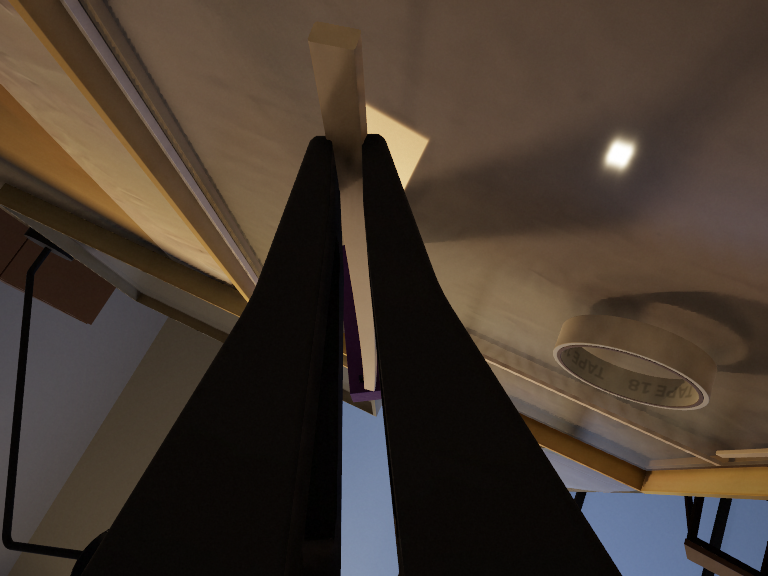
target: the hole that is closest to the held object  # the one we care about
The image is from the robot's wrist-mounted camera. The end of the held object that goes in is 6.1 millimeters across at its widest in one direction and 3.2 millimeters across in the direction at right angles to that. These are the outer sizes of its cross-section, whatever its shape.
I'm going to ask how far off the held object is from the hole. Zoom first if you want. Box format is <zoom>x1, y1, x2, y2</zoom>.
<zoom>320, 340, 420, 440</zoom>
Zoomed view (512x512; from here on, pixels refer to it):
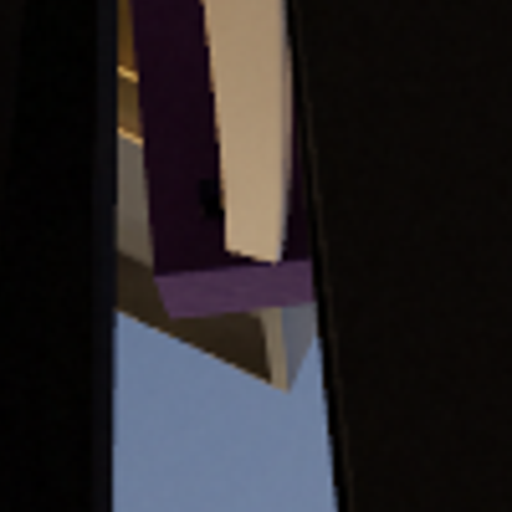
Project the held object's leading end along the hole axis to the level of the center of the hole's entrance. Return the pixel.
[256, 246]
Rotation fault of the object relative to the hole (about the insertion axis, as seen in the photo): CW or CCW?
CW
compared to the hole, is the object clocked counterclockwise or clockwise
clockwise
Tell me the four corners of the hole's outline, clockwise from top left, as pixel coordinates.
[196, 179], [263, 172], [267, 211], [200, 219]
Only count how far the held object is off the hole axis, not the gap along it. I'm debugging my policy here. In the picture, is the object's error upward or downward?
Downward
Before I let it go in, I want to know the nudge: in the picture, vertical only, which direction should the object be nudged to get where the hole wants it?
Up
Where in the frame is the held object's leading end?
[255, 242]
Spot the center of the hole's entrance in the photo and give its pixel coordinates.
[231, 195]
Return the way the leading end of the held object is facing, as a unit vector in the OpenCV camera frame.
[-0.01, 0.34, 0.94]
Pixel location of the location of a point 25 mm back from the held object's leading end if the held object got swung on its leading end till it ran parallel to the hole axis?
[250, 202]
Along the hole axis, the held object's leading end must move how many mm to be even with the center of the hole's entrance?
Can't tell exactly when looking along the axis: roughly 0 to 18 mm. A side view would settle it.
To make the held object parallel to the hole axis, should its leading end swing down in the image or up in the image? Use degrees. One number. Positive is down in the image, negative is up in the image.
-1
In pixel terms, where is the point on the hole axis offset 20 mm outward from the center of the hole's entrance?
[226, 161]
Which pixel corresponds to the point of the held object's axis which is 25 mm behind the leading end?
[251, 199]
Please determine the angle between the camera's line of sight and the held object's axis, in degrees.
10
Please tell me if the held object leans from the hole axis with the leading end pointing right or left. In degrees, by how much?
0°
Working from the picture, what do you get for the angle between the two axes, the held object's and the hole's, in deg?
1
